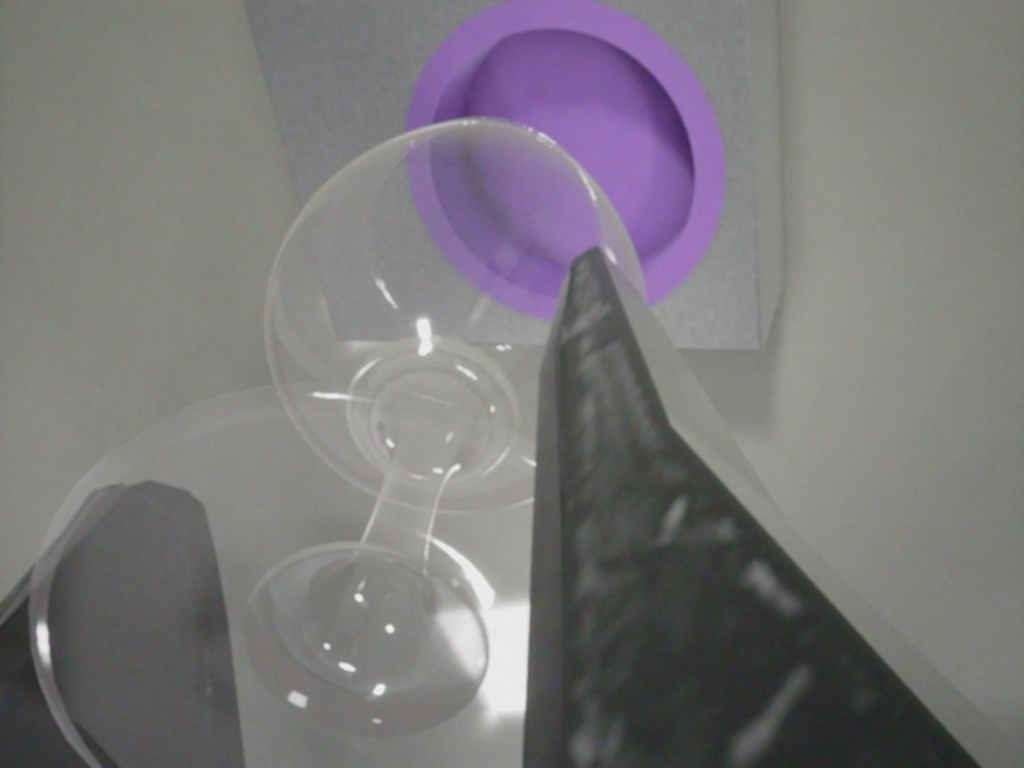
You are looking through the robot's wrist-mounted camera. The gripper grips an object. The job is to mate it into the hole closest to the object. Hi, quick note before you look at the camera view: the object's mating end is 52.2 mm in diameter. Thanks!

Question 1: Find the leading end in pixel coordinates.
(484, 239)

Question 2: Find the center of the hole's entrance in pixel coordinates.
(556, 173)

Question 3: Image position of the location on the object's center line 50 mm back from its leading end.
(455, 340)

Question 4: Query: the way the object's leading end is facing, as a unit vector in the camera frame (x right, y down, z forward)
[0.06, -0.44, 0.90]

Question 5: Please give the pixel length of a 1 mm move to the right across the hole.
4.8

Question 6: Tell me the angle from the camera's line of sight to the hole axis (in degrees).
26.4 deg

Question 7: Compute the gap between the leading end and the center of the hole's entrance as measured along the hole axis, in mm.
12.9 mm

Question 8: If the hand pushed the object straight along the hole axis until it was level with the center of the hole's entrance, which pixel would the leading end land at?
(507, 216)

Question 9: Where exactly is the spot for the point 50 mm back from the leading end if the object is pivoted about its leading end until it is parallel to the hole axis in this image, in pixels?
(363, 362)

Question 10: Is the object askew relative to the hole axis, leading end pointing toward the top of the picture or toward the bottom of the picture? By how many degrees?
Down, 6.3 deg

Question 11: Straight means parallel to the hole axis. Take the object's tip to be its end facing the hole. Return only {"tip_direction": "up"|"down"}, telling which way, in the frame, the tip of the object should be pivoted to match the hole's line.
{"tip_direction": "up"}

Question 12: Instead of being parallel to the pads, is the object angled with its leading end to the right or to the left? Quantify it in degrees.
Left, 0.8 deg

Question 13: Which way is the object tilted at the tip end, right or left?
Left

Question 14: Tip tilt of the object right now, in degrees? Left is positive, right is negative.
+16.9°

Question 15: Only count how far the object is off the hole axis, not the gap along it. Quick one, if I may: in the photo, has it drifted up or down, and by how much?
Down, 10.5 mm

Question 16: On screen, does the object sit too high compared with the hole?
No

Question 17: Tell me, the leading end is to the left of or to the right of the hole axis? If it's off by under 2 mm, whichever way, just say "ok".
Left

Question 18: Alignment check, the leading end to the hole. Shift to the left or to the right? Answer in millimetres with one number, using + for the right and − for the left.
10.4

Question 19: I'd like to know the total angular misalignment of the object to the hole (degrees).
18.2 deg
